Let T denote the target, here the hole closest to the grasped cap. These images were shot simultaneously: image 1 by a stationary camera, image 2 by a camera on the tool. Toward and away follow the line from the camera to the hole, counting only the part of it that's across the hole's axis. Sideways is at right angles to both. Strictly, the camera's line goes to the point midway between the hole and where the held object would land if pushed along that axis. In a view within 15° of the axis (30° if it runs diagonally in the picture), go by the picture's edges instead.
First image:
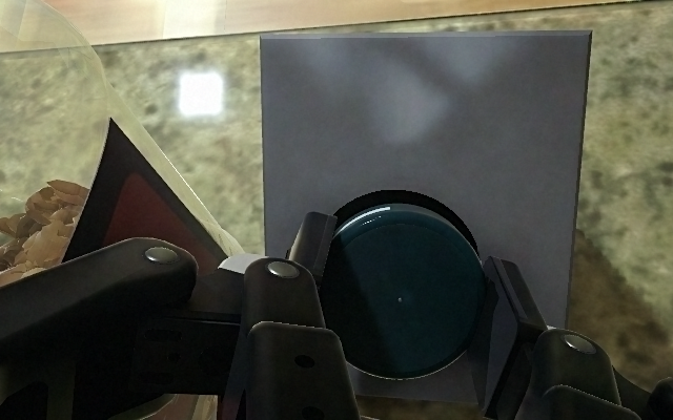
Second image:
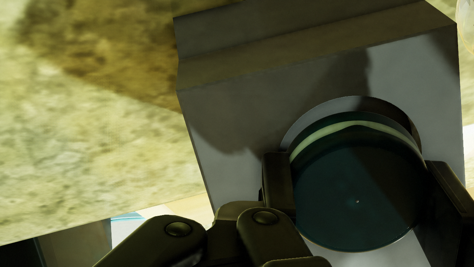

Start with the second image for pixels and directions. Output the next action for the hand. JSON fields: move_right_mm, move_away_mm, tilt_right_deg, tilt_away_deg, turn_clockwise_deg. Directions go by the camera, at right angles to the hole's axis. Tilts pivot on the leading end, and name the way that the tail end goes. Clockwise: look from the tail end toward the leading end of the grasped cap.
{"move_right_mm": 0.4, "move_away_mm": 0.7, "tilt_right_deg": 7, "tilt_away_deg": -1, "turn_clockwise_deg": 0}
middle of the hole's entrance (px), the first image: (394, 273)
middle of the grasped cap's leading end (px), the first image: (396, 282)
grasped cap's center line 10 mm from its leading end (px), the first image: (398, 293)
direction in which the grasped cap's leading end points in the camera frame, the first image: [0.04, -0.16, 0.99]
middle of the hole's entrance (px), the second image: (348, 163)
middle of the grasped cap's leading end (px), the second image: (350, 170)
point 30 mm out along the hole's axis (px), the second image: (375, 222)
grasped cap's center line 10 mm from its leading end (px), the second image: (354, 191)
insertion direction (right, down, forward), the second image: [-0.05, -0.46, 0.89]
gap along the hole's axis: 5 mm
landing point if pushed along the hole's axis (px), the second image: (346, 161)
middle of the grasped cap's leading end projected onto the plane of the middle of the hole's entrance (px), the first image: (397, 275)
